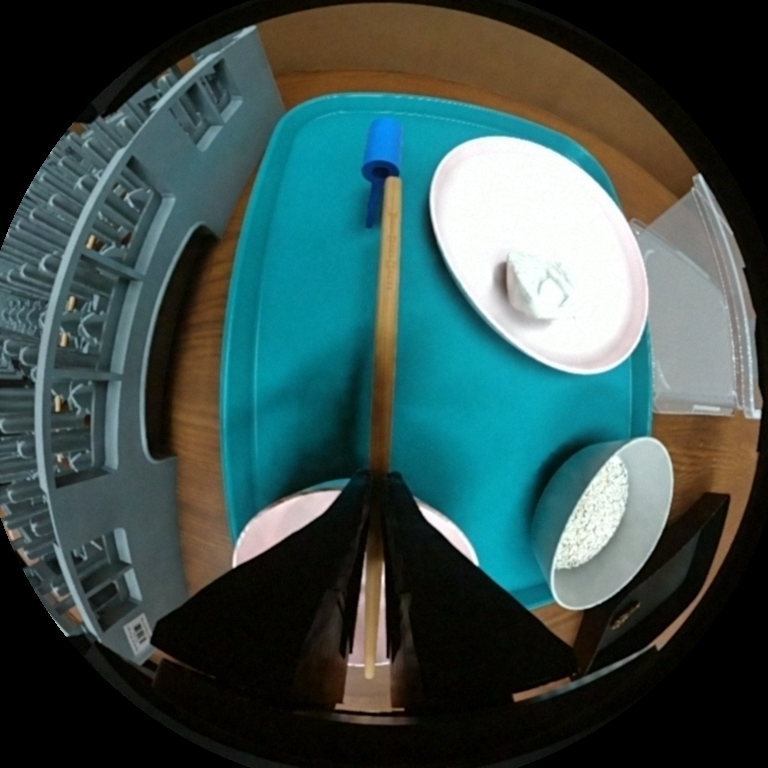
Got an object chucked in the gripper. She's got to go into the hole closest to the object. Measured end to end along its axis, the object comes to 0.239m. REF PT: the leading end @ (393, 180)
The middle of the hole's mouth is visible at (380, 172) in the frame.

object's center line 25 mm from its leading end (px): (391, 223)
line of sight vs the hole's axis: 45 degrees
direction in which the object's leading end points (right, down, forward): [0.05, -1.00, 0.06]
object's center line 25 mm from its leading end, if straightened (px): (389, 223)
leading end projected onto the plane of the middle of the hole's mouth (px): (394, 169)

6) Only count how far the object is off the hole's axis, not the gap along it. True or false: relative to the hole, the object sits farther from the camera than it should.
False

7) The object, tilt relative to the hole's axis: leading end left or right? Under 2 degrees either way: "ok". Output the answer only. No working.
ok

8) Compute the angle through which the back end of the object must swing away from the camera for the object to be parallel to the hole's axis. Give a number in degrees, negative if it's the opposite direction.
2

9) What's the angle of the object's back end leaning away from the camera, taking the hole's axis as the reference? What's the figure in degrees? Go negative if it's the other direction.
-2
